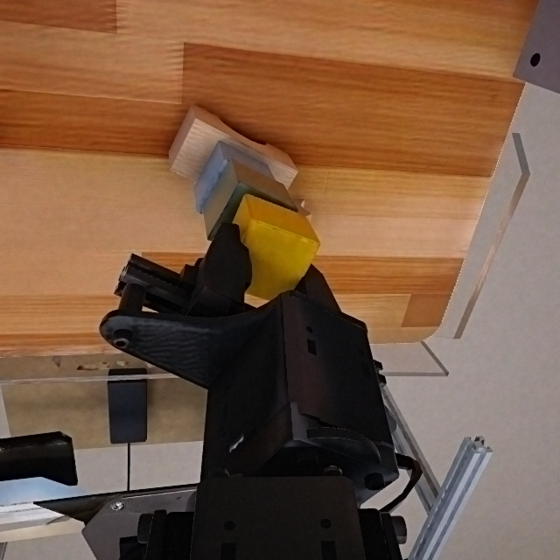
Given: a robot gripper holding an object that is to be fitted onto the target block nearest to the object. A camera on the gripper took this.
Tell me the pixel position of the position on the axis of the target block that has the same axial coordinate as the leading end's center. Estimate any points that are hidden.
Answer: (255, 230)

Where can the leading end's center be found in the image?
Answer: (262, 234)

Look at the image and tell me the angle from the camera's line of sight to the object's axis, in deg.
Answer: 24.8 degrees

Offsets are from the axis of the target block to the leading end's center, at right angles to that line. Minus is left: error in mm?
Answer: 2.2 mm

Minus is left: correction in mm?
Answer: -2.2 mm

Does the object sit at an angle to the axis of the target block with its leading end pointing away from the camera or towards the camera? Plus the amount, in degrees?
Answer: away, 4.5 degrees

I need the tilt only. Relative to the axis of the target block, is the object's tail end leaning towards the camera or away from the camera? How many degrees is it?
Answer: towards, 4.5 degrees

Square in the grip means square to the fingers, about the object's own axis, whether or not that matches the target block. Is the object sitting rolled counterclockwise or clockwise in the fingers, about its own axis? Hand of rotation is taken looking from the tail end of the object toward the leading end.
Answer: counterclockwise

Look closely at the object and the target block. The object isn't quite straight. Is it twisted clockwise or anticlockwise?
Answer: anticlockwise

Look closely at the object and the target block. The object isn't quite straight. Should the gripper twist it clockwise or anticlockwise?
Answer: clockwise

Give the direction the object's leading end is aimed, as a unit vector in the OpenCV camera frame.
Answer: [-0.15, -0.48, 0.86]

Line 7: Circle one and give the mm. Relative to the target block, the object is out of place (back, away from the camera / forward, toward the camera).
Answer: Back, away from the camera, 3.1 mm

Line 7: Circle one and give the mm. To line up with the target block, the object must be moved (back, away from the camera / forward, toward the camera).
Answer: Forward, toward the camera, 3.1 mm

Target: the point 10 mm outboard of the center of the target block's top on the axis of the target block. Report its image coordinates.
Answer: (257, 236)

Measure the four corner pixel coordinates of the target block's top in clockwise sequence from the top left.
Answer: (239, 180), (300, 210), (265, 264), (205, 240)

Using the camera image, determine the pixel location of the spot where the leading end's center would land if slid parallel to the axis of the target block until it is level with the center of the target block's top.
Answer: (260, 229)

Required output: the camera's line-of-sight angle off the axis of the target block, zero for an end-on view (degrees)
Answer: 28.0 degrees
